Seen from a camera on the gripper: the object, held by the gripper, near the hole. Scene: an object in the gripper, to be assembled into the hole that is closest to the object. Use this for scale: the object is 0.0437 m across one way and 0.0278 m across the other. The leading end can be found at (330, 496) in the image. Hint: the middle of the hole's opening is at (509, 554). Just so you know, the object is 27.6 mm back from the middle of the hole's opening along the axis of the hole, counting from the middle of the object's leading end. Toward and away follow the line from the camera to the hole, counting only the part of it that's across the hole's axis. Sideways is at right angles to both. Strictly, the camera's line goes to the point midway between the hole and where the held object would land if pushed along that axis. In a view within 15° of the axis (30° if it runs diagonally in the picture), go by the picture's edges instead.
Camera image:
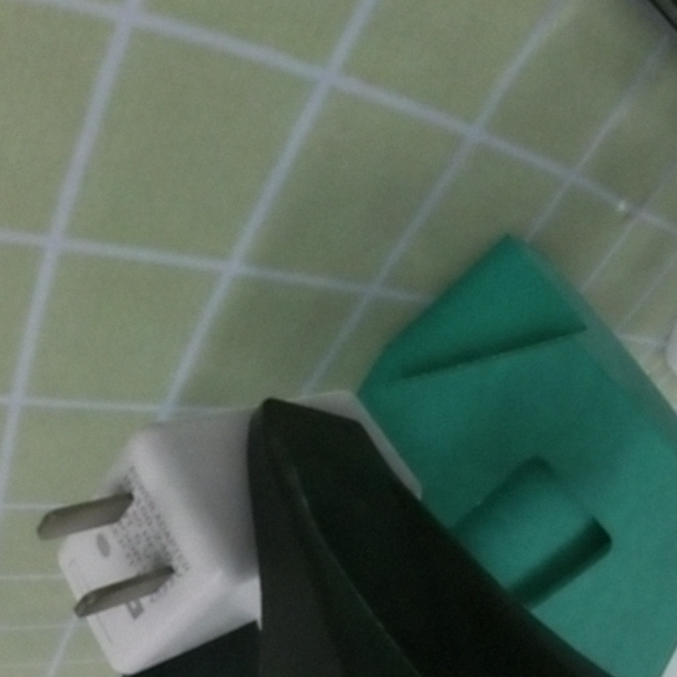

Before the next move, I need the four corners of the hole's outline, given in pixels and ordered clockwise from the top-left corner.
(412, 558), (536, 449), (618, 545), (482, 644)
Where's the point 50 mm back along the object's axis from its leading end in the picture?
(137, 561)
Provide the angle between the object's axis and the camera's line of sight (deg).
41.0°
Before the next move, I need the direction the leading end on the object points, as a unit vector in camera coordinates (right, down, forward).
[0.66, -0.05, 0.75]
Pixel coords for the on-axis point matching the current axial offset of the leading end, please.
(459, 604)
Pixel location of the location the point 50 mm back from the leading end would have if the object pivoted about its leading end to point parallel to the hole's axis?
(148, 577)
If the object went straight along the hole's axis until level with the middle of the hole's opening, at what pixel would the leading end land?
(394, 465)
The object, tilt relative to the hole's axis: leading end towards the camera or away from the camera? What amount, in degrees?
Towards, 0.6°
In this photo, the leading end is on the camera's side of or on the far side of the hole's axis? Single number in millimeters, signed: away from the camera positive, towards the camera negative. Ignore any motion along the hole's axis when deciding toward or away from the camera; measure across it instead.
+11.8
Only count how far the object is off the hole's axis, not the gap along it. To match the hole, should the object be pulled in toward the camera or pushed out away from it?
Pulled in
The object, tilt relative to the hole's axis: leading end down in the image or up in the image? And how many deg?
Down, 3.7°
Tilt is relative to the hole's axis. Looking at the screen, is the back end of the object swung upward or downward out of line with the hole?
upward
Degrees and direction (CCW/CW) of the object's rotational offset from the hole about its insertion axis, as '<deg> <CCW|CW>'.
2.1 CW
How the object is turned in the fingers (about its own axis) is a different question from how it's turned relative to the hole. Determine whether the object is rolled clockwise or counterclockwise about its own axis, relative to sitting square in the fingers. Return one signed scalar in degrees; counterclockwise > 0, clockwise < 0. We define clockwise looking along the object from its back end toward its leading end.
-1.1
